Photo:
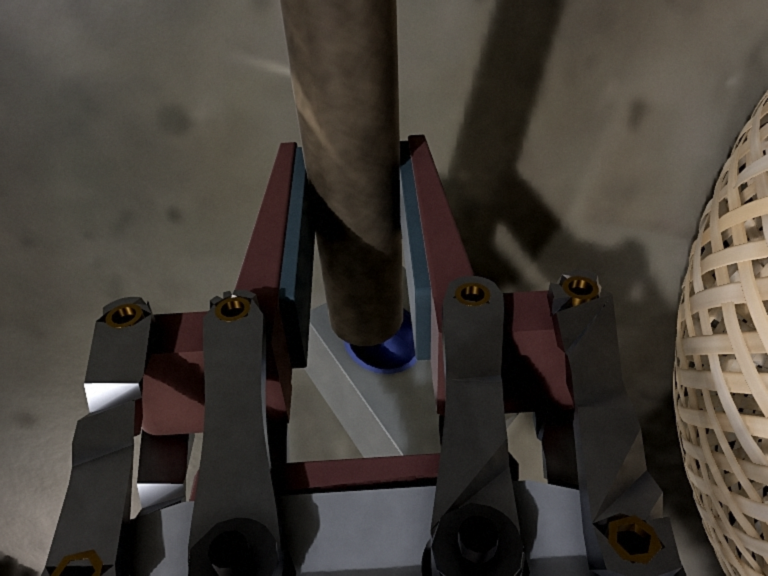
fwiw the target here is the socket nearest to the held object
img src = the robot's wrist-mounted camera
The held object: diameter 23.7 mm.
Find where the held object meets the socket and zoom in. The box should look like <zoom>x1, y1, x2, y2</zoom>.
<zoom>200, 90, 580, 470</zoom>
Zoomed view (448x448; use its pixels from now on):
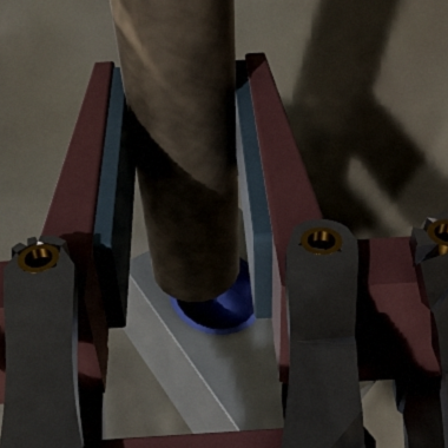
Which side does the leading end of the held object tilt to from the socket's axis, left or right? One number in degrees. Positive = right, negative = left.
10
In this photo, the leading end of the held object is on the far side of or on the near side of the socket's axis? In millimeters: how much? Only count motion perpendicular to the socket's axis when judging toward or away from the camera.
6.0 mm to the near side
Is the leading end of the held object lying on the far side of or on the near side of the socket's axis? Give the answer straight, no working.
Near side
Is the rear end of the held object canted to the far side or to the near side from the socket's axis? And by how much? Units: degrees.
1° to the far side
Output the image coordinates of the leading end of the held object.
(196,269)
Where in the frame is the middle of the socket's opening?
(217,290)
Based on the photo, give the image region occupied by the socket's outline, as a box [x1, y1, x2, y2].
[174, 255, 258, 328]
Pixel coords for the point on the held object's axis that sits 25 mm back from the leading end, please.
(191,211)
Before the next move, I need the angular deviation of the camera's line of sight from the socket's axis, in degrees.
32
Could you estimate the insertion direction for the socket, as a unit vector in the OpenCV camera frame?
[-0.14, 0.57, 0.81]
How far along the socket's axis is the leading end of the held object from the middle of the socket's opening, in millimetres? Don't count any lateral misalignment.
17.9 mm
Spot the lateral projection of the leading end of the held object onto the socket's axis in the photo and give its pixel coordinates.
(226,258)
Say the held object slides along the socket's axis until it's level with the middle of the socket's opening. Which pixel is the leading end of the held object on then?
(189,301)
